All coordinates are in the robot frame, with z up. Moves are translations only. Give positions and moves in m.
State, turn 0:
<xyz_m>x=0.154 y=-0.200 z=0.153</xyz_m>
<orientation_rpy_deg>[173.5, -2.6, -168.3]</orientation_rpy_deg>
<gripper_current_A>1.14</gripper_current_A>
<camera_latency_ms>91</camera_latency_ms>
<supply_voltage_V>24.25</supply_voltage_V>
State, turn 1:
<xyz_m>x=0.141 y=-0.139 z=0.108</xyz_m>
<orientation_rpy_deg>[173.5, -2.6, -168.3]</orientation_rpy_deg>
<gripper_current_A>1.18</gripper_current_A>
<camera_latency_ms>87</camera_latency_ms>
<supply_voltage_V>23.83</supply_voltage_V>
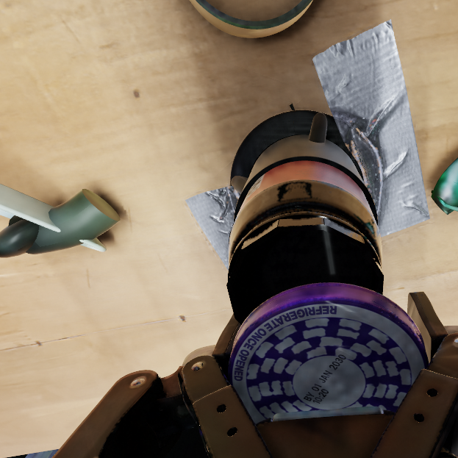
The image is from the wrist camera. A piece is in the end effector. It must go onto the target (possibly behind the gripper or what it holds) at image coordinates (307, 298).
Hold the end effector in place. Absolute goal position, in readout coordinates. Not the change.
x=0.141 y=-0.139 z=0.108
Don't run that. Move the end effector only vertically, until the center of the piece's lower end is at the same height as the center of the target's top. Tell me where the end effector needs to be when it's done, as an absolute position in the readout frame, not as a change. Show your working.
Now at x=0.141 y=-0.139 z=0.108
Move by x=0.000 y=0.000 z=-0.023
x: 0.141 + 0.000 = 0.141
y: -0.139 + 0.000 = -0.139
z: 0.108 - 0.023 = 0.085
Final answer: x=0.141 y=-0.139 z=0.085
